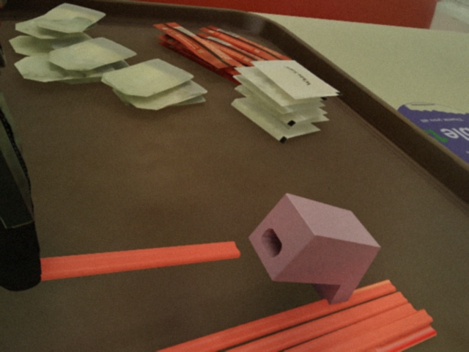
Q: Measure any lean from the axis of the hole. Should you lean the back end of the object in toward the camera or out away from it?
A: toward
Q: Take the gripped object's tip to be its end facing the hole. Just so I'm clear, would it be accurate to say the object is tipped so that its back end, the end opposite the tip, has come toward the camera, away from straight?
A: No
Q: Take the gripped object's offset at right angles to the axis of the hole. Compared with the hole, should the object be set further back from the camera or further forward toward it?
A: Further forward
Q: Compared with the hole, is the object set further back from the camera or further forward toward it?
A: Further back
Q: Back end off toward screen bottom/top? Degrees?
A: Toward screen bottom, 11°
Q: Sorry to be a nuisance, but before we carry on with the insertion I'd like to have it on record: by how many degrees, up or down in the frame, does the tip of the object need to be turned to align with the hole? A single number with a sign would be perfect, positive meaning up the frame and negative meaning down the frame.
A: -11°
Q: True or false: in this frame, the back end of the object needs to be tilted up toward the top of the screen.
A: True
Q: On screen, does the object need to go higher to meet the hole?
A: Yes
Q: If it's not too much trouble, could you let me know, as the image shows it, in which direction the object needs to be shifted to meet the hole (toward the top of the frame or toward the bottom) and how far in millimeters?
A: Toward the top of the frame, 4.0 mm
